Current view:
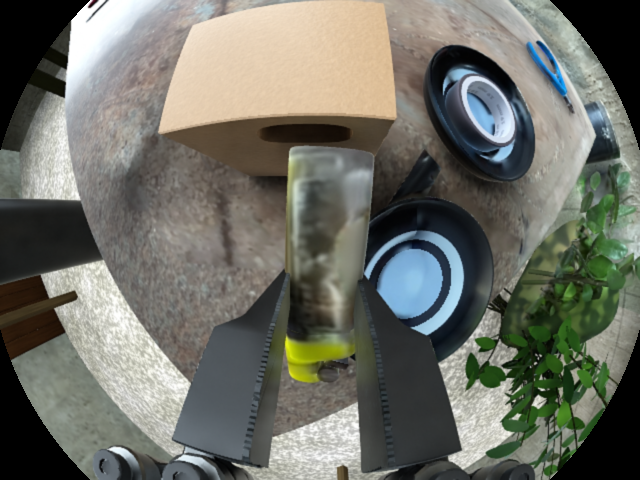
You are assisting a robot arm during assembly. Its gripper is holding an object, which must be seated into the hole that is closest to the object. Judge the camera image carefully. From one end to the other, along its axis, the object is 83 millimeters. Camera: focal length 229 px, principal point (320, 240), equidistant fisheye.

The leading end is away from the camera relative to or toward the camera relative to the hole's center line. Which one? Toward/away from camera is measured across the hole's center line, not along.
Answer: away
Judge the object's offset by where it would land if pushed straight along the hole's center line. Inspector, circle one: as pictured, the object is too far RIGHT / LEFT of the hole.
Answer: Right
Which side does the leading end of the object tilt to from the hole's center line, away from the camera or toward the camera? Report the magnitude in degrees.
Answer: toward, 8.5°
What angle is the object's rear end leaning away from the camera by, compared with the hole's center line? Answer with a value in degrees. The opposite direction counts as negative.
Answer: +8.5
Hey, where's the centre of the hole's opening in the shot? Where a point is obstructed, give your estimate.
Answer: (303, 134)
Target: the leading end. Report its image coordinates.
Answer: (330, 148)
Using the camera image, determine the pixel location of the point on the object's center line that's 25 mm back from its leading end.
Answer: (326, 233)
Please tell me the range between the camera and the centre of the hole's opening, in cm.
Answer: 6.7 cm
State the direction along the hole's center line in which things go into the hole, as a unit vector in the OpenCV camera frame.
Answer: [0.05, -1.00, -0.09]
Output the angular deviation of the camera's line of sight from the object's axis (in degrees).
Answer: 80.4°
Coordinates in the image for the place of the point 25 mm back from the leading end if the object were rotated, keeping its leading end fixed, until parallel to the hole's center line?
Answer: (326, 234)
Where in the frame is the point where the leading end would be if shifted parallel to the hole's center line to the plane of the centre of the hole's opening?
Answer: (331, 137)
